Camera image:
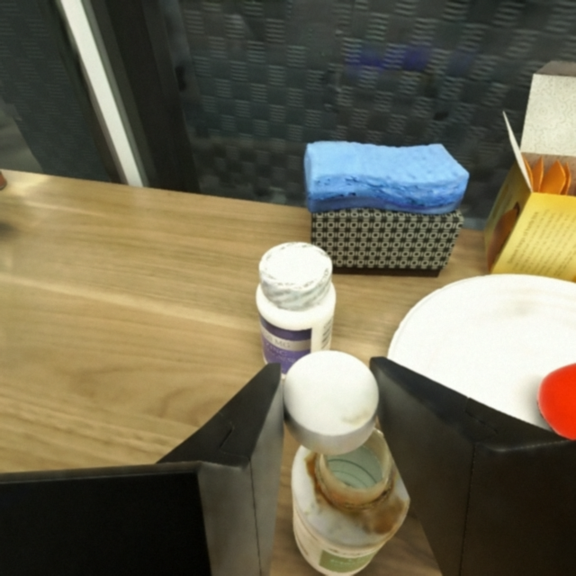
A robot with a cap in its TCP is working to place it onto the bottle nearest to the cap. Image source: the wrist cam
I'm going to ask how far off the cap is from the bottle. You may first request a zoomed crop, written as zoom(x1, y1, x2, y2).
zoom(230, 280, 470, 520)
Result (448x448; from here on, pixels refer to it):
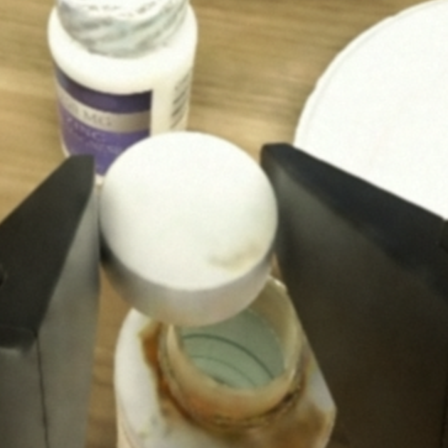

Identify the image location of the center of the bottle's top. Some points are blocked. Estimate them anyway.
[237, 325]

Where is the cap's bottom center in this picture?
[184, 240]

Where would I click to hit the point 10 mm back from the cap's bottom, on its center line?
[186, 204]

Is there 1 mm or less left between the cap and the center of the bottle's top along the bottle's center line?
no

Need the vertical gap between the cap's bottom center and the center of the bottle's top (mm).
18.1 mm

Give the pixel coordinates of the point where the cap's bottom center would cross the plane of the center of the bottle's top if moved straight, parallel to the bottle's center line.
[178, 287]

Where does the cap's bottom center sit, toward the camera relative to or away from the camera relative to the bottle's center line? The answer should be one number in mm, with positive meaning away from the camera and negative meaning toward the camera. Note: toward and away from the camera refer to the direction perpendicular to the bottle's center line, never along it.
3.3

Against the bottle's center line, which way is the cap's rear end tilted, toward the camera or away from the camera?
away

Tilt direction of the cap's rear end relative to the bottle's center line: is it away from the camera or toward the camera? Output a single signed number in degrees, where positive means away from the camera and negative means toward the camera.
3.0

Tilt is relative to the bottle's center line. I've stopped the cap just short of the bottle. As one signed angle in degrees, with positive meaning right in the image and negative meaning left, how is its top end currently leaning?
-2.5°
